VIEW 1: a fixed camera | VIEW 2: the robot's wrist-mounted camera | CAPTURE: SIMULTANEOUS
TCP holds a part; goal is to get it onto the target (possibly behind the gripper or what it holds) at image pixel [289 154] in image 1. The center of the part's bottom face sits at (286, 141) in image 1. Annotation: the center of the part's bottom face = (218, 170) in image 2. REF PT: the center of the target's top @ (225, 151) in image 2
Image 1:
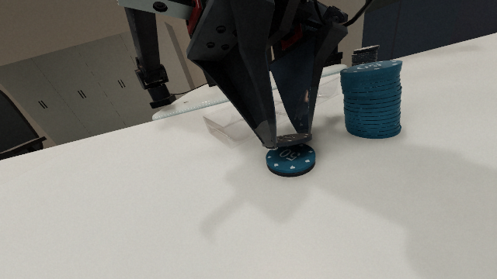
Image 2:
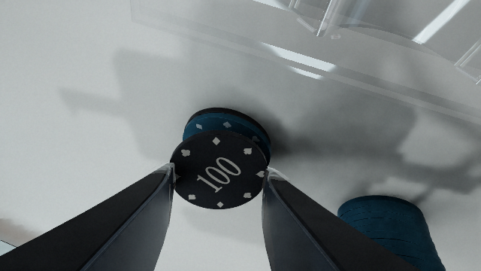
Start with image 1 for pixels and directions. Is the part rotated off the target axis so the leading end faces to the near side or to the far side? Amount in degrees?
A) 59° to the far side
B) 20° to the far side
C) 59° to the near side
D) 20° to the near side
D
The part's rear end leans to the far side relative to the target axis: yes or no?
yes
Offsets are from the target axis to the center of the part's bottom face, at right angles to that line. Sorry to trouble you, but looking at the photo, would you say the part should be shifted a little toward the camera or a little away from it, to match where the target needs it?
toward
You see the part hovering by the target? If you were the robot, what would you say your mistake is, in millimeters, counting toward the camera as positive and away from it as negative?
-1 mm
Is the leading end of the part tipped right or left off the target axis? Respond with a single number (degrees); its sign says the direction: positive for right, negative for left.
+1
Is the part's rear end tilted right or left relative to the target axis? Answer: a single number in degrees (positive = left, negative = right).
+1
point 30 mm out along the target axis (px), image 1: (284, 120)
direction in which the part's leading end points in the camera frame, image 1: [0.18, 0.98, 0.11]
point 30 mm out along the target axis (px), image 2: (203, 213)
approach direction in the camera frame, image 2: [0.23, -0.71, 0.66]
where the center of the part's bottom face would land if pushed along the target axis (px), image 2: (226, 148)
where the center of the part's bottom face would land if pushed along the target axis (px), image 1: (288, 153)
